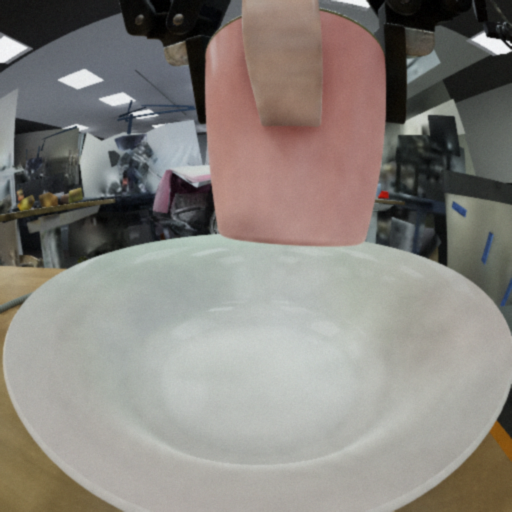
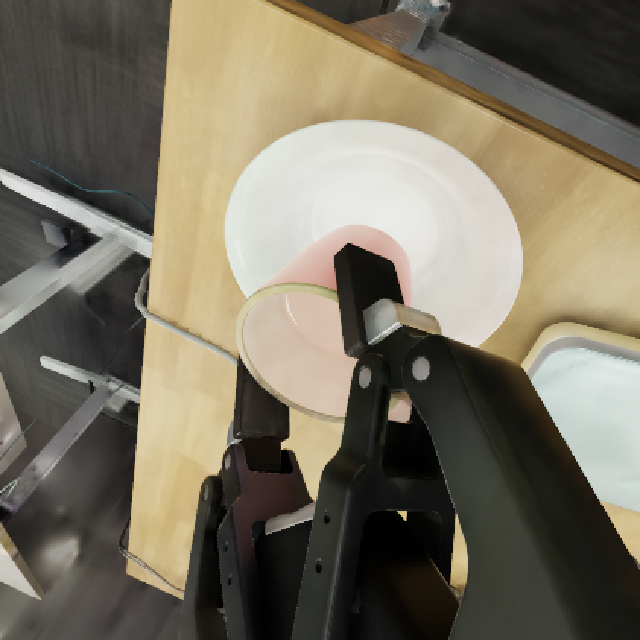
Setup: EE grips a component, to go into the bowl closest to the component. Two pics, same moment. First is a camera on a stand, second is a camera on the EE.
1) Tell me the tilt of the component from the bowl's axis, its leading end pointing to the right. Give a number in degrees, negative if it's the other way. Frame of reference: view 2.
5
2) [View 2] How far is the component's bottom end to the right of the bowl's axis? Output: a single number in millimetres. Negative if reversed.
0.8
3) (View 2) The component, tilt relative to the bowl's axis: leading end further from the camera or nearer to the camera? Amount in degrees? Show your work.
If it were straight, the component would be seen about 37° from end-on
It's seen about 35° from end-on
Its back end leans 37 - 35 = 2° nearer to the camera, so its leading end points further from the camera
So: Further, 2 degrees
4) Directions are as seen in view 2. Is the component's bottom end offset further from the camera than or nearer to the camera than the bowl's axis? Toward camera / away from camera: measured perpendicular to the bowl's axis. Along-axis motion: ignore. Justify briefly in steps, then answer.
View 2: leading end at (362, 268), bowl at (359, 272)
View 1: leading end at (291, 238), bowl at (258, 269)
Let g be the gap along the axis, d the offset away from view 2's camera, and s the offset to the right in view 2
s ≈ 0.8 mm
In view 2 it looks -2.2 mm out along the axis: 0.62 g + 0.79 d = -2.2
In view 1 it looks 10.6 mm out along the axis: 0.96 g - 0.04 d - 0.29 s = 10.6
Solving: g = 10.8 mm, d = -11.3 mm
So: Nearer
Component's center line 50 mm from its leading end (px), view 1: (295, 99)
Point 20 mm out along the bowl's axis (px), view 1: (258, 211)
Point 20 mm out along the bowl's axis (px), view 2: (351, 295)
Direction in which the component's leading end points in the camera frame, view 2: [0.33, -0.50, 0.80]
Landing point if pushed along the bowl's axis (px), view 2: (366, 256)
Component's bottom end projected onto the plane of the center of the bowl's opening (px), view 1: (290, 268)
